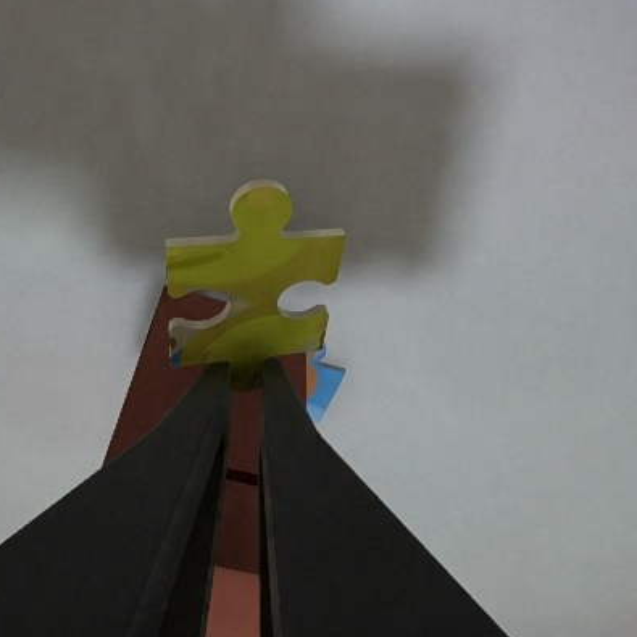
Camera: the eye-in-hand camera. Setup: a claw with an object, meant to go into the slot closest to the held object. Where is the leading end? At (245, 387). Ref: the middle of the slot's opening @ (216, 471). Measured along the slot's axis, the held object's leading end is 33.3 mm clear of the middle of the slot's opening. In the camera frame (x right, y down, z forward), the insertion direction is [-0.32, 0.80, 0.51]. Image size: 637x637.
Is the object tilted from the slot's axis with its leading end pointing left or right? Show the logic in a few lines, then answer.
Leading end at (245, 387)
30 mm back along its center line: (254, 280)
If it were straight, that would be at (292, 274)
The difference has a component of 31.7 px left
At about 5.74 px/mm, that's 31.7 / 5.74 = 5.5 mm
Its rear end leans asin(5.5 / 30) = 11° that way, so its leading end points right
Answer: Right

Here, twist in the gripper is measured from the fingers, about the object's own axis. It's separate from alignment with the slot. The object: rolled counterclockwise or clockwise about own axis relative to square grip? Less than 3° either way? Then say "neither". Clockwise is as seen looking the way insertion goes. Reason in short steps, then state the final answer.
Across its leading end, its midline runs from (228, 389) to (261, 385)
Square in the fingers, that would run from (227, 386) to (261, 388)
So it's rolled about 13° counterclockwise
Answer: Counterclockwise

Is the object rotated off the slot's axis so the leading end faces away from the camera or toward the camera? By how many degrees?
Away, 9°

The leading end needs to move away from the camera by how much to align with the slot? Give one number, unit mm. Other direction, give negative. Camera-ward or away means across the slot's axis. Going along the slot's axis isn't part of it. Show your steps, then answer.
Leading end at (245, 387), slot at (216, 471)
Gap along the axis ≈ 33.3 mm
Pushed straight in, it lands at (205, 483)
Its miss has a component of 15.6 px toward the camera
Scale that way ≈ 3.73 px/mm
Offset = 15.6 / 3.73 = 4.2 mm
Answer: 4.2

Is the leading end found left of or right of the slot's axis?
Left

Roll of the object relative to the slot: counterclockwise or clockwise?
Counterclockwise
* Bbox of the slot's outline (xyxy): [152, 451, 277, 491]
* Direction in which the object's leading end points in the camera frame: [-0.10, 0.77, 0.63]
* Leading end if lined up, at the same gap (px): (257, 377)
